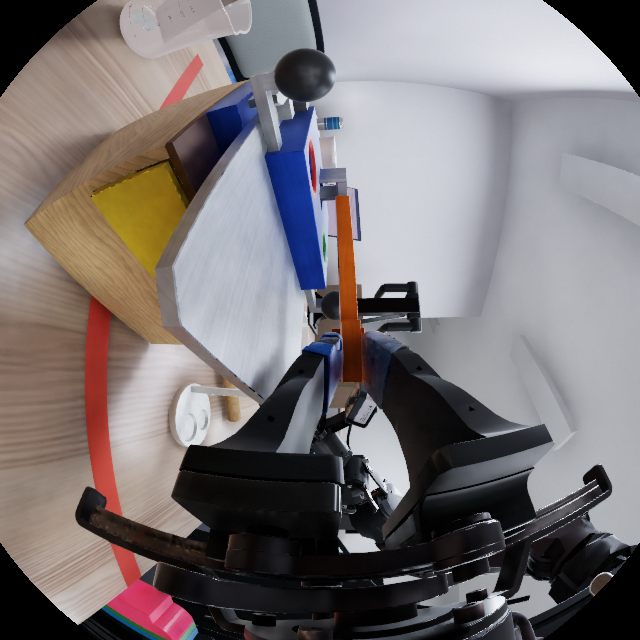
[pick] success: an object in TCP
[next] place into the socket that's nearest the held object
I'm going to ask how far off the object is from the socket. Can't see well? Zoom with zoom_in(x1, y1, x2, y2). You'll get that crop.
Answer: zoom_in(280, 150, 380, 250)
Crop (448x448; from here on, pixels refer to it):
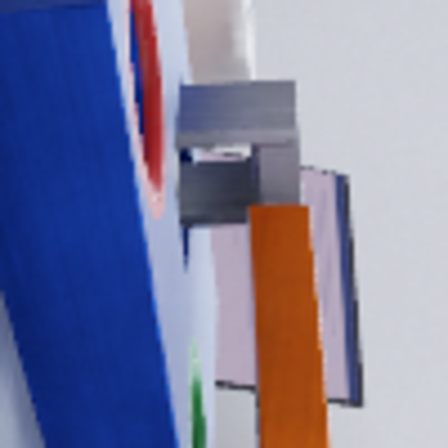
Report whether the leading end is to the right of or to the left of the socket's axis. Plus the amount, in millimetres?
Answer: 9 mm right
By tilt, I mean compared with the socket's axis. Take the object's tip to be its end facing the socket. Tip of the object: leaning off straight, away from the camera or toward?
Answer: Toward
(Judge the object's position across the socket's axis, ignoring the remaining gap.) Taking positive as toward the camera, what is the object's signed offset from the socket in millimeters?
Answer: -2 mm
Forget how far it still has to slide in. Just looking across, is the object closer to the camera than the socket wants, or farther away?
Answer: farther away
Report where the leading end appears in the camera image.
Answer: (278, 213)
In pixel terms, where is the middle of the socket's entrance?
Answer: (211, 179)
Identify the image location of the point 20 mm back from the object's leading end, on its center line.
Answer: (285, 337)
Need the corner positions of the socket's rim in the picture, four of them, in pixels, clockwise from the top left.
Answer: (165, 152), (251, 147), (256, 207), (173, 211)
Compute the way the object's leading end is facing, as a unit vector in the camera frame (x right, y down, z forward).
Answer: [-0.01, -0.98, 0.21]
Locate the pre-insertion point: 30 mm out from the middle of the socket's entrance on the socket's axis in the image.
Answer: (206, 314)
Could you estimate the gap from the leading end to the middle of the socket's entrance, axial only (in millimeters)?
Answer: 5
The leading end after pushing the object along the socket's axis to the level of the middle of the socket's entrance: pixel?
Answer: (277, 193)
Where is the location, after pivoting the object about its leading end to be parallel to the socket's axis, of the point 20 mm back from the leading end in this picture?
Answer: (281, 304)
